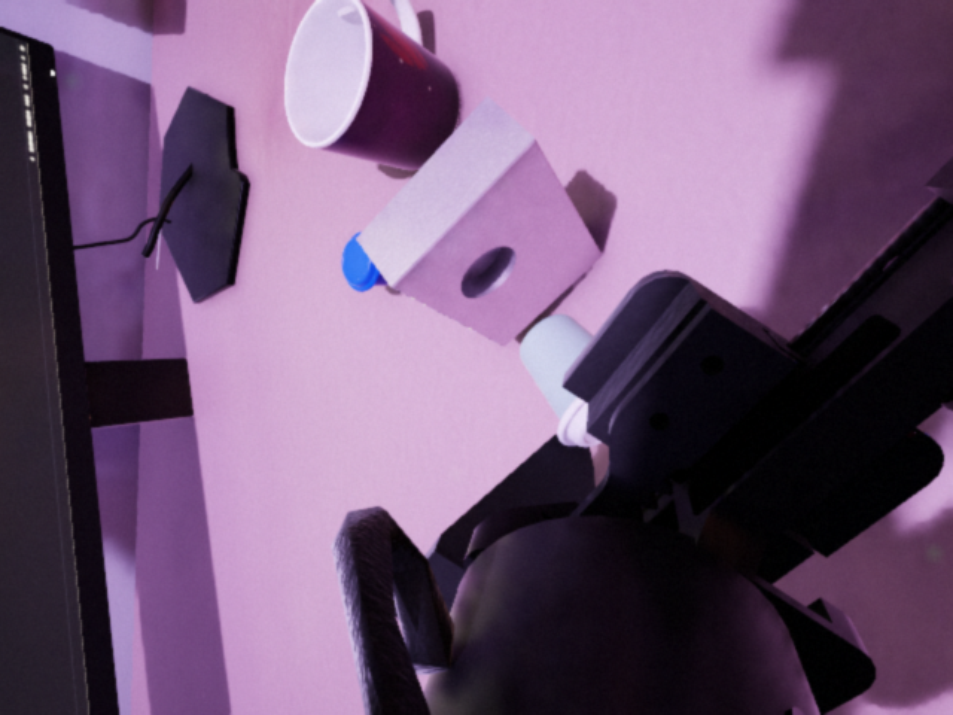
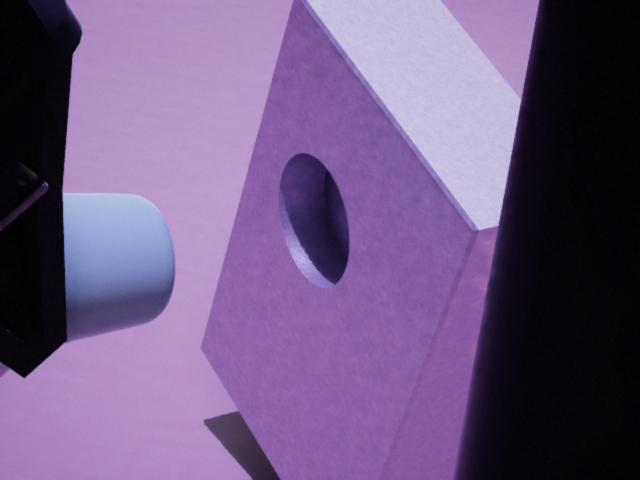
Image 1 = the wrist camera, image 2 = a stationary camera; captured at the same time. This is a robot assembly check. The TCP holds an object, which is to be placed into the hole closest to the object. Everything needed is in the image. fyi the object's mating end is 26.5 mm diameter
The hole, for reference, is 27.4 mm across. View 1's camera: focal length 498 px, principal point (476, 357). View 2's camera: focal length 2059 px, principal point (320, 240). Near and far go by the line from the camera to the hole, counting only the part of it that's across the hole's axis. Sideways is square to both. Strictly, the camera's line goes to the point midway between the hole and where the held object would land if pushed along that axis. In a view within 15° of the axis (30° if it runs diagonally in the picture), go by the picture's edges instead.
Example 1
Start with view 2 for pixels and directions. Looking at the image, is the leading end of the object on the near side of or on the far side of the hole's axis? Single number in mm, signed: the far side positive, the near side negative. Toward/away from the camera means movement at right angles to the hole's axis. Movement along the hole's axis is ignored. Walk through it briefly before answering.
View 2: leading end at (144, 258), hole at (313, 220)
View 1: leading end at (545, 337), hole at (488, 273)
Let g be the gap along the axis, d the offset away from view 2's camera, and s the offset downward in view 2
s ≈ 0.1 mm
In view 2 it looks 33.0 mm out along the axis: 0.88 g + 0.48 d = 33.0
In view 1 it looks 0.3 mm across the axis (right is positive): -0.58 d + 0.82 s = 0.3
Solving: g = 37.7 mm, d = -0.4 mm
Answer: -0.4
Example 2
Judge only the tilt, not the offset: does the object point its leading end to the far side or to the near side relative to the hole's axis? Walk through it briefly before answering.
Leading end at (144, 258)
10 mm back along its center line: (98, 263)
If it were straight, that would be at (96, 268)
The difference has a component of 2.7 px to the near side
At about 2.04 px/mm, that's 2.7 / 2.04 = 1.3 mm
Its back end leans asin(1.3 / 10) = 7° that way, so its leading end points to the far side
Answer: Far side
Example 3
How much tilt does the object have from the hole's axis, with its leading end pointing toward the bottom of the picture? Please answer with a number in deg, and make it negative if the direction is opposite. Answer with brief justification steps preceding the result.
Leading end at (144, 258)
10 mm back along its center line: (98, 263)
If it were straight, that would be at (96, 268)
The difference has a component of 4.9 px toward the top of the picture
At about 5.32 px/mm, that's 4.9 / 5.32 = 0.9 mm
Its back end leans asin(0.9 / 10) = 5° that way, so its leading end points toward the bottom of the picture
Answer: 5
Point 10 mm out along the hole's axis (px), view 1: (502, 289)
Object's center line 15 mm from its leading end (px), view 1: (568, 364)
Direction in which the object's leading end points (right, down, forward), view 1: [-0.49, -0.67, 0.56]
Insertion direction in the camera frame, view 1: [-0.55, -0.72, 0.42]
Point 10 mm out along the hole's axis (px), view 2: (269, 230)
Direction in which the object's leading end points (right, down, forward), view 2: [0.80, -0.09, 0.59]
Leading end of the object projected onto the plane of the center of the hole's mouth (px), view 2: (314, 221)
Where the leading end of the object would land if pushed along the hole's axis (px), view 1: (489, 272)
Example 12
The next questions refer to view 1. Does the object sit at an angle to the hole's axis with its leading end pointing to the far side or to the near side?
Far side
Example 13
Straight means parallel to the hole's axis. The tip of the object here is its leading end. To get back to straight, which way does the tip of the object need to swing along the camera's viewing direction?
Toward the camera
